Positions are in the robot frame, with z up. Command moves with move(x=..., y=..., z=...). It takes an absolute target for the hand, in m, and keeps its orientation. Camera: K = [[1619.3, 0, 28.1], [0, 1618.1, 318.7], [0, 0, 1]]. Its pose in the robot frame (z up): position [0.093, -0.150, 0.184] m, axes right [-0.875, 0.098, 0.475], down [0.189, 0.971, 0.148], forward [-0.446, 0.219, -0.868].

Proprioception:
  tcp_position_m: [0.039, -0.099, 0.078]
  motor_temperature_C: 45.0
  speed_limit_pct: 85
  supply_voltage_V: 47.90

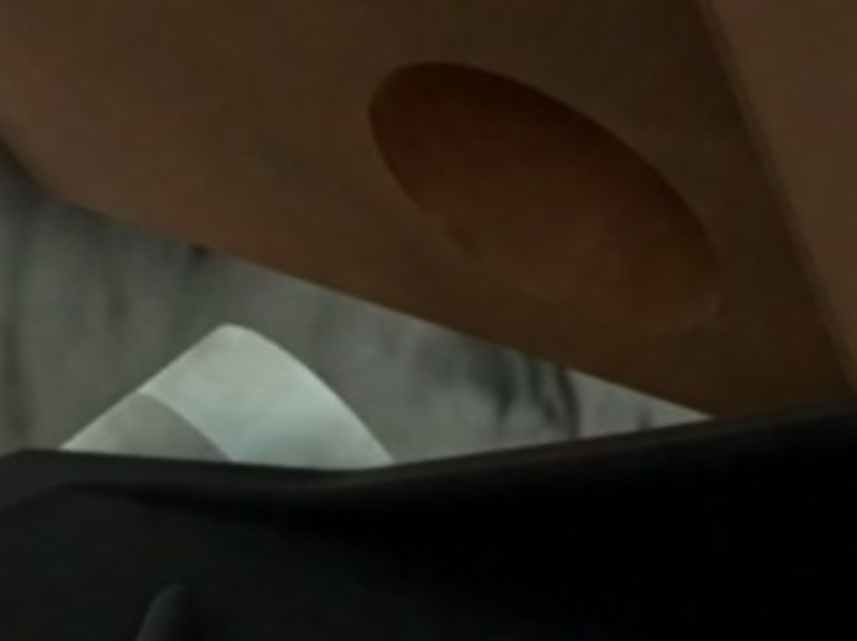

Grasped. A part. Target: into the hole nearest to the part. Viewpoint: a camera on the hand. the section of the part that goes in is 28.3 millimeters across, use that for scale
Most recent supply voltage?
47.90 V
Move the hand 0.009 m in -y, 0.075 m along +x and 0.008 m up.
move(x=0.114, y=-0.108, z=0.086)
